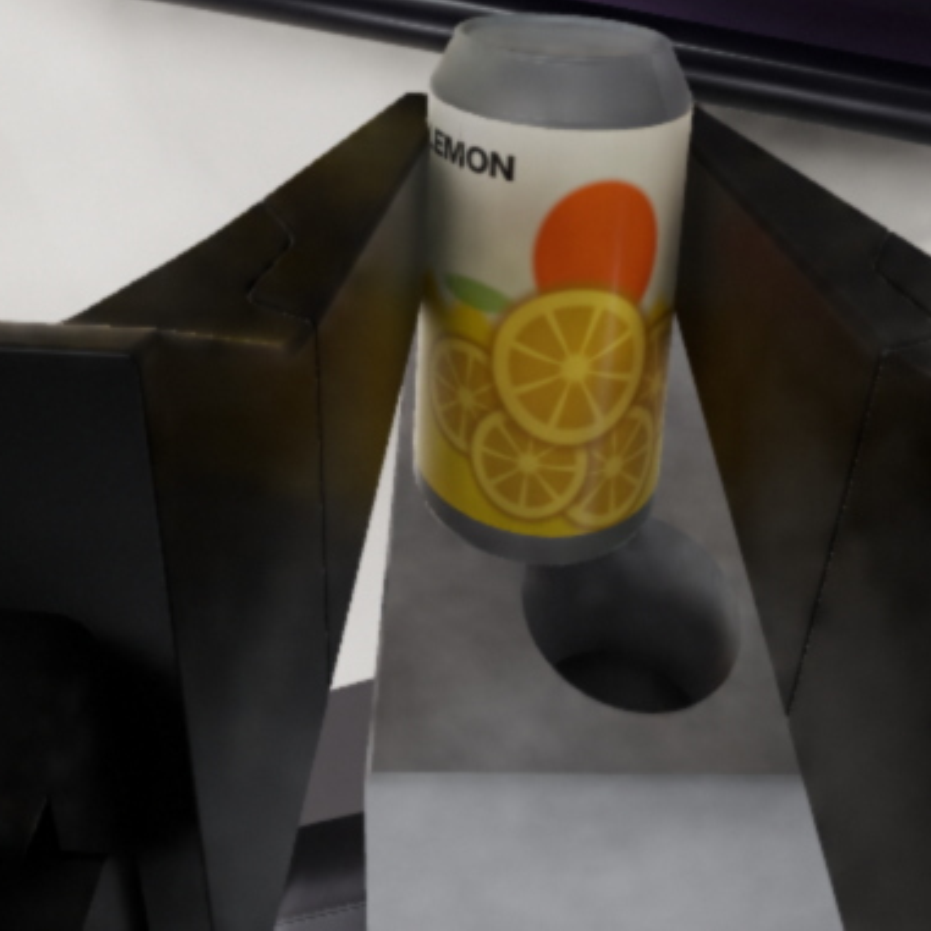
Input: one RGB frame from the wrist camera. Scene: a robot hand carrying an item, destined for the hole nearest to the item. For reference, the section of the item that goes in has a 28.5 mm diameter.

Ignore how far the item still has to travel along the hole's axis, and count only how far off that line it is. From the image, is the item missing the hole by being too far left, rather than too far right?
Yes
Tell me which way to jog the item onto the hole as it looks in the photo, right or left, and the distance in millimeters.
Right, 13 millimeters
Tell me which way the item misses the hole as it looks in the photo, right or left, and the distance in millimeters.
Left, 13 millimeters
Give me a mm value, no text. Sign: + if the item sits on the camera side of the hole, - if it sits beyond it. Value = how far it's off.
11
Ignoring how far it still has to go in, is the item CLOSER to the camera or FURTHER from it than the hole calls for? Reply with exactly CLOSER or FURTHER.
CLOSER
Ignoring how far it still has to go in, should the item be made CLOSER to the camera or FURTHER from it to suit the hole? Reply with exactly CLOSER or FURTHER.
FURTHER
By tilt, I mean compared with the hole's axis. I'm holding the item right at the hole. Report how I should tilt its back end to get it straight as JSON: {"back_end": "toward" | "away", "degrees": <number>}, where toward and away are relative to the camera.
{"back_end": "toward", "degrees": 7}
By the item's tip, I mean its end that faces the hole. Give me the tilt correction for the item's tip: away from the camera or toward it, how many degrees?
Away from the camera, 7°
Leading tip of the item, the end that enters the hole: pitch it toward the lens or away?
Away
